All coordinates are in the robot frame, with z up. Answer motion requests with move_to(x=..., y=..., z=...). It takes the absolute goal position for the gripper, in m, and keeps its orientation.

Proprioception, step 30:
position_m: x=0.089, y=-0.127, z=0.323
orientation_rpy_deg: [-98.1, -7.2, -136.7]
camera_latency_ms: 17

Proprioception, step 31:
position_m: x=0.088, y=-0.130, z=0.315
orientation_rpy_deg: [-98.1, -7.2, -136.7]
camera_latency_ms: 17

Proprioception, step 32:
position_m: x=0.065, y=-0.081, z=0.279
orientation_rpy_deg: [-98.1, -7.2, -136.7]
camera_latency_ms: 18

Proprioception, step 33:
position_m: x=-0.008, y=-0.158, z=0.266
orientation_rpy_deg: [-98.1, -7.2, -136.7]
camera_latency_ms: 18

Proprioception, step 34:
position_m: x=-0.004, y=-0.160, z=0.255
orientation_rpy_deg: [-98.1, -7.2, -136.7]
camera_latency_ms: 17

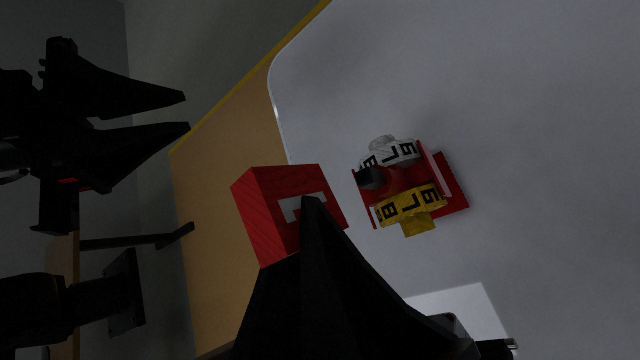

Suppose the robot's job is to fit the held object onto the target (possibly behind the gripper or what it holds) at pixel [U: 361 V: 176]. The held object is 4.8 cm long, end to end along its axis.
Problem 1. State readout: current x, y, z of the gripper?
x=-0.004, y=-0.160, z=0.255

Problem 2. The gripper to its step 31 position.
move_to(x=0.088, y=-0.130, z=0.315)

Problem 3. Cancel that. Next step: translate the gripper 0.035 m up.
move_to(x=-0.004, y=-0.160, z=0.290)
